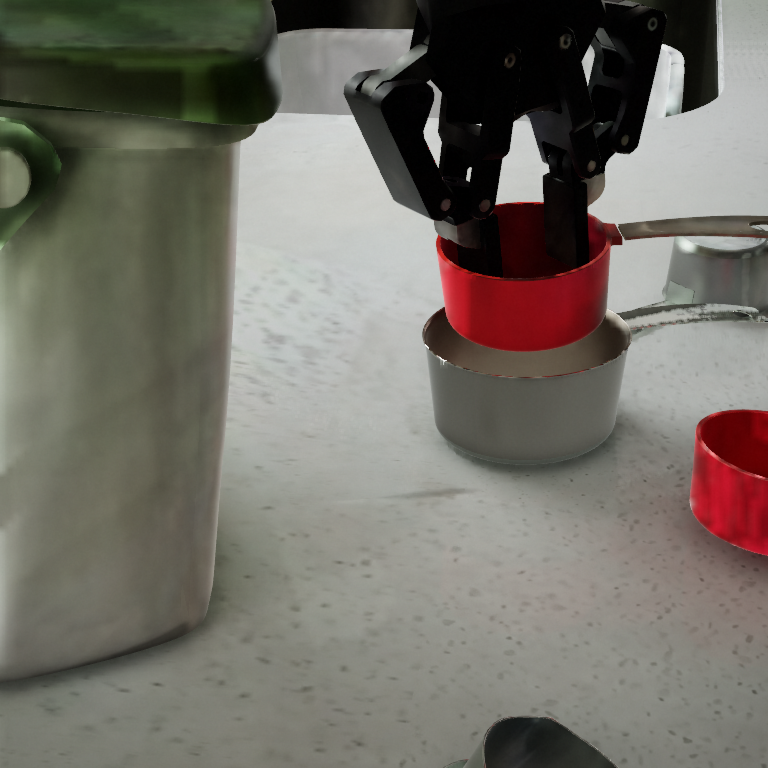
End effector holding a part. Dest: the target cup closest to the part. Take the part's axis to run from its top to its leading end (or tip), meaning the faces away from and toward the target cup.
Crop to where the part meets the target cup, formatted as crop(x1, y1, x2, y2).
crop(390, 140, 730, 480)
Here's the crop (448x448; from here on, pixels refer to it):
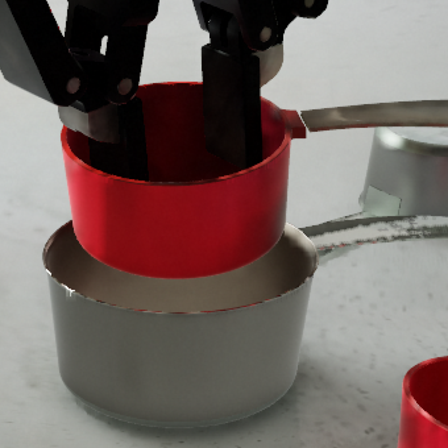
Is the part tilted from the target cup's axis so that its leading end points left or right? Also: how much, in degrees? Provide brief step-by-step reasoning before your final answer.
Leading end at [179, 231]
30 mm back along its center line: [177, 147]
If it were straight, that would be at [181, 145]
The difference has a component of 3.5 px left
At about 3.19 px/mm, that's 3.5 / 3.19 = 1.1 mm
Its top leans asin(1.1 / 30) = 2° that way, so its leading end points right
Answer: Right, 2 degrees
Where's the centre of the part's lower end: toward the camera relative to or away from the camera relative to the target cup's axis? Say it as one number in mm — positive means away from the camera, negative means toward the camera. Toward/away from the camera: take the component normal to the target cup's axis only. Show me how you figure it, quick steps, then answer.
Leading end at [179, 231], target cup at [179, 253]
Gap along the axis ≈ 7.6 mm
Pushed straight in, it lands at [179, 252]
Its miss has a component of 1.4 px away from the camera
Scale that way ≈ 1.36 px/mm
Offset = 1.4 / 1.36 = 1.0 mm
Answer: +1.0
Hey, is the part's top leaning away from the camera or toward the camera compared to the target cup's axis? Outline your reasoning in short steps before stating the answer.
Leading end at [179, 231]
30 mm back along its center line: [177, 147]
If it were straight, that would be at [181, 145]
The difference has a component of 2.2 px toward the camera
At about 1.25 px/mm, that's 2.2 / 1.25 = 1.8 mm
Its top leans asin(1.8 / 30) = 3° that way, so its leading end points away from the camera
Answer: Toward
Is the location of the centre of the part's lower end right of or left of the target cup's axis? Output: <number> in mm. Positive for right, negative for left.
-0.3
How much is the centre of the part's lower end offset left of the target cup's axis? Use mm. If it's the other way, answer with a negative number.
+0.3
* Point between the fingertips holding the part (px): [179, 182]
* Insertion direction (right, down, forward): [0.03, 0.88, 0.47]
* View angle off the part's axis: 61 degrees
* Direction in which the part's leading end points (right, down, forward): [0.07, 0.85, 0.52]
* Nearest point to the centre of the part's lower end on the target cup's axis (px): [180, 232]
